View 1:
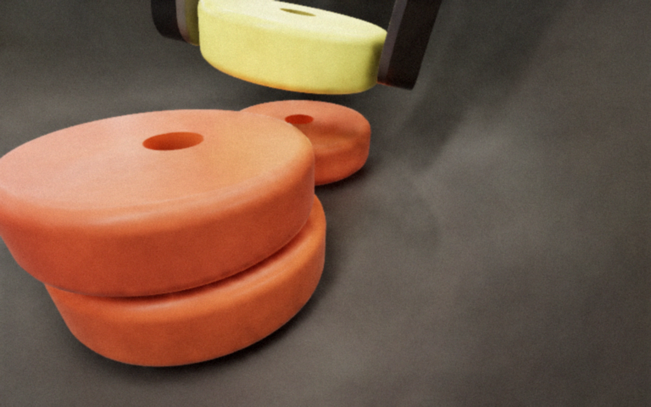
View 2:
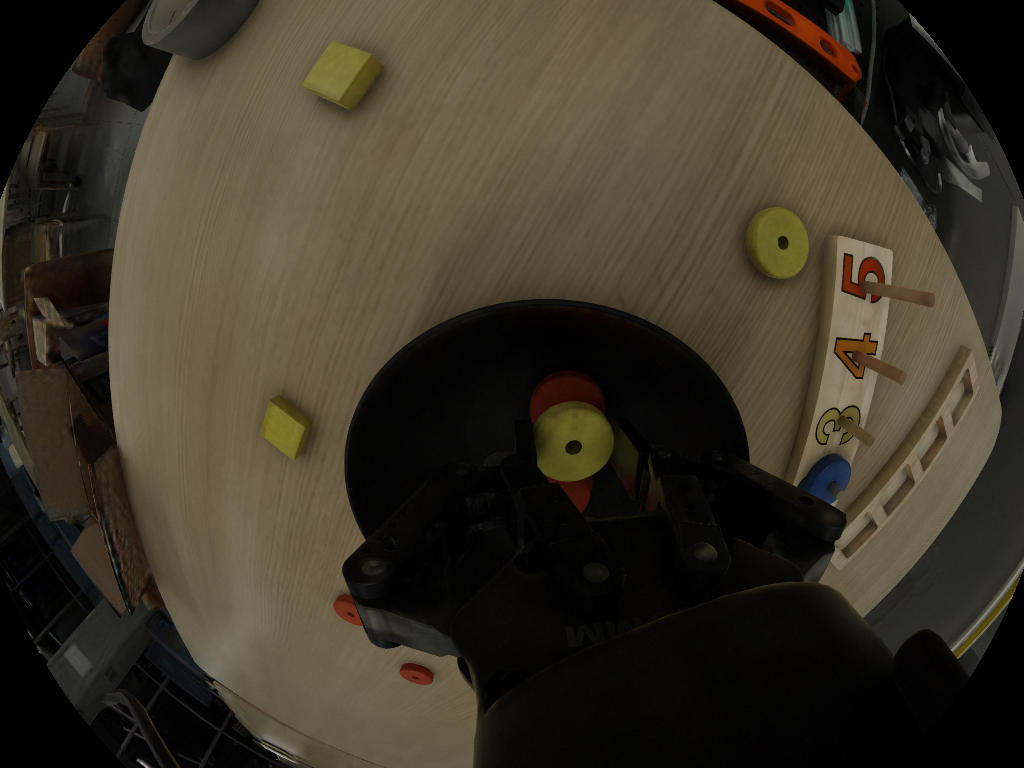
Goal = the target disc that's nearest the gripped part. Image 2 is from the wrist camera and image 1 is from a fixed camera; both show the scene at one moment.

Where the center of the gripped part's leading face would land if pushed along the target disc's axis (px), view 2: [568, 424]
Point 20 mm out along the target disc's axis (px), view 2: [569, 430]
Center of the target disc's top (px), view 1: [299, 117]
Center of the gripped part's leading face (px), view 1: [293, 66]
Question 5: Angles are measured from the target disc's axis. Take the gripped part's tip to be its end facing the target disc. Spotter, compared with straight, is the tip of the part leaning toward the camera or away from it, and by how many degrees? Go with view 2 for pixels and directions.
Toward the camera, 2.2°
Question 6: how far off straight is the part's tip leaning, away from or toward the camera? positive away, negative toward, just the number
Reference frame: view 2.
-2.2°
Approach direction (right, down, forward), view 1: [-0.03, 0.84, 0.55]
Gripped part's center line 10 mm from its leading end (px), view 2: [574, 448]
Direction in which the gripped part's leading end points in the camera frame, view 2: [-0.04, -0.35, 0.93]
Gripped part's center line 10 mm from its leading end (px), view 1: [298, 14]
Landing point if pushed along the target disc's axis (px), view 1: [294, 125]
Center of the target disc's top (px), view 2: [568, 412]
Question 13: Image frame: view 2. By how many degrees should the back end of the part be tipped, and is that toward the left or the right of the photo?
7.8°, toward the left.
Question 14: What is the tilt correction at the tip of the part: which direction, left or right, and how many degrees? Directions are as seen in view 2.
Right, 7.8°
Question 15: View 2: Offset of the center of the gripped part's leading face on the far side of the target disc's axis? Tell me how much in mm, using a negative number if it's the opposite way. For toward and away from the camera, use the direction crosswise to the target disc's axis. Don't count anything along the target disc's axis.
6.7
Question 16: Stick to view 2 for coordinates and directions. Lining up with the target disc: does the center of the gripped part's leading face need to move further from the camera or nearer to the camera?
Nearer
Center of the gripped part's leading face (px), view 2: [569, 437]
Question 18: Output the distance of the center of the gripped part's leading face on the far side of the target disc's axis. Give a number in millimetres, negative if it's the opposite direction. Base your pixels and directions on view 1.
-6.6
